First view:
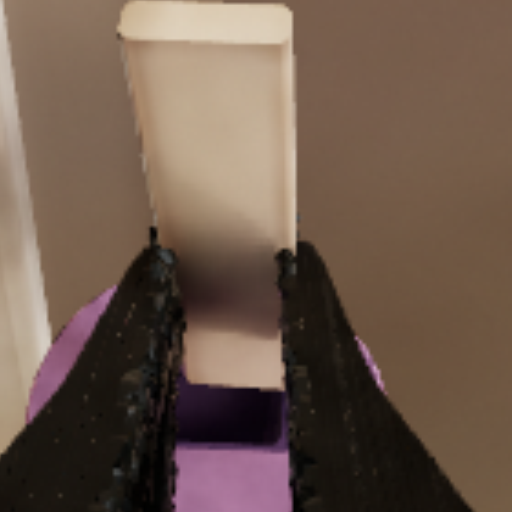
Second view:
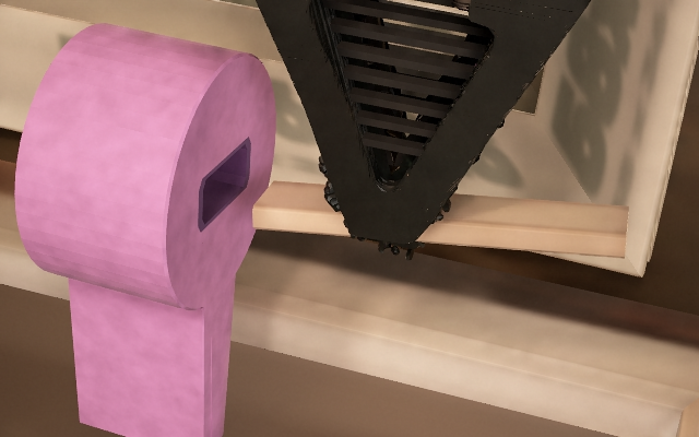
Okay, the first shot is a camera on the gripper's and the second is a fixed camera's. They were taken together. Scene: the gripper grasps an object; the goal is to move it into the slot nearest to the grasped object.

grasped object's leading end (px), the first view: (242, 369)
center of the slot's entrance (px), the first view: (211, 409)
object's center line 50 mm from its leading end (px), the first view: (223, 190)
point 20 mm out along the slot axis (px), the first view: (218, 341)
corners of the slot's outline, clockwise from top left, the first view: (142, 375), (281, 381), (283, 446), (136, 439)
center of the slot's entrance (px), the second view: (225, 183)
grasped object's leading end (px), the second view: (264, 204)
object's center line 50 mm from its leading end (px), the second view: (483, 220)
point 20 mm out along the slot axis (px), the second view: (305, 202)
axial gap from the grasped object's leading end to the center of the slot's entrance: 11.7 mm
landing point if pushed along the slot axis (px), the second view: (217, 192)
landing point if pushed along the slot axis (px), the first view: (236, 408)
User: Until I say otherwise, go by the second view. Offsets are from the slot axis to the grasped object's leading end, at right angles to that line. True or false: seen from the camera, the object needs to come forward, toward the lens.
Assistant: False
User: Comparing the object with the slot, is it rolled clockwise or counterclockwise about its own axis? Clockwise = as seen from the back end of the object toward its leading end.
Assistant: clockwise
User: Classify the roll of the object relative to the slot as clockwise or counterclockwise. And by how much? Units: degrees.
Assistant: clockwise, 4.9 degrees
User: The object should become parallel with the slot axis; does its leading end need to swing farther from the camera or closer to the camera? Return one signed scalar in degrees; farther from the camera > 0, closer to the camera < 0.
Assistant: +3.1
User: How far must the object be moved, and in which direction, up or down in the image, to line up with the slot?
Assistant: 2.5 mm up
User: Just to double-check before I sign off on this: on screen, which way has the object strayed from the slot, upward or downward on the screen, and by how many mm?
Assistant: Downward, 2.5 mm
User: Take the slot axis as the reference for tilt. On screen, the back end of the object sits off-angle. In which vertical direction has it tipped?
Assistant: Up
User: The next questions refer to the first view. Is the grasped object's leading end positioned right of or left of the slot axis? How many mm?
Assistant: right, 4.2 mm
